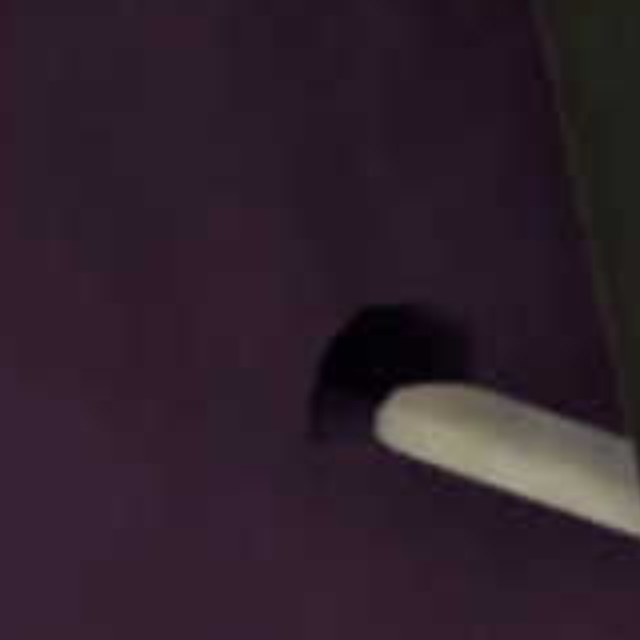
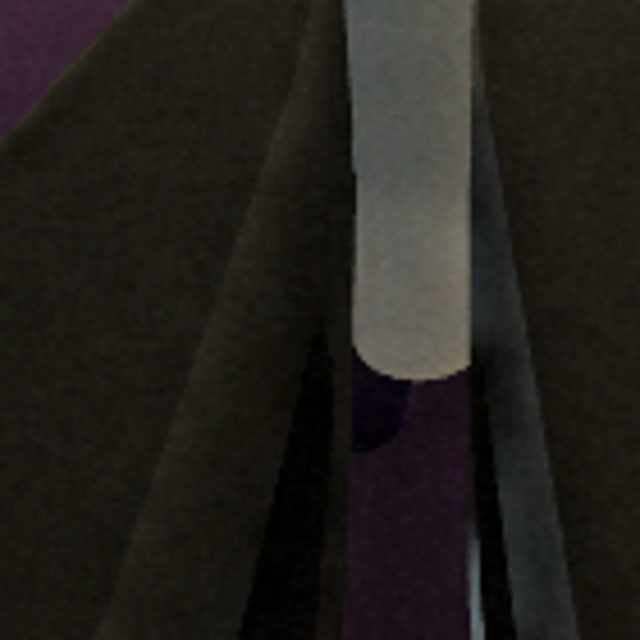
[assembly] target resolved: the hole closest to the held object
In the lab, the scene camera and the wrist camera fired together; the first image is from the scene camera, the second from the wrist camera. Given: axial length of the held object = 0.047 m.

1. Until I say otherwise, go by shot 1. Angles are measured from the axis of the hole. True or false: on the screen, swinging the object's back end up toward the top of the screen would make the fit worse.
False
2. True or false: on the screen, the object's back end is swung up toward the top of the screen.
False
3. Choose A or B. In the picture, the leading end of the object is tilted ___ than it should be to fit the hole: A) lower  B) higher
B
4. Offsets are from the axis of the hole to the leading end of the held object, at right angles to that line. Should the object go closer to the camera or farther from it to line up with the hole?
Farther
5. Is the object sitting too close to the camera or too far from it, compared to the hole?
Too close
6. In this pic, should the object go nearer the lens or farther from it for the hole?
Farther
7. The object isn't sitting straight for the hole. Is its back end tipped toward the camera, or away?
Away
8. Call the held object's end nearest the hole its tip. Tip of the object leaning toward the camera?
Yes
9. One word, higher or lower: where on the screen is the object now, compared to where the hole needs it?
lower
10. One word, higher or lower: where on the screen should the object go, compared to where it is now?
higher
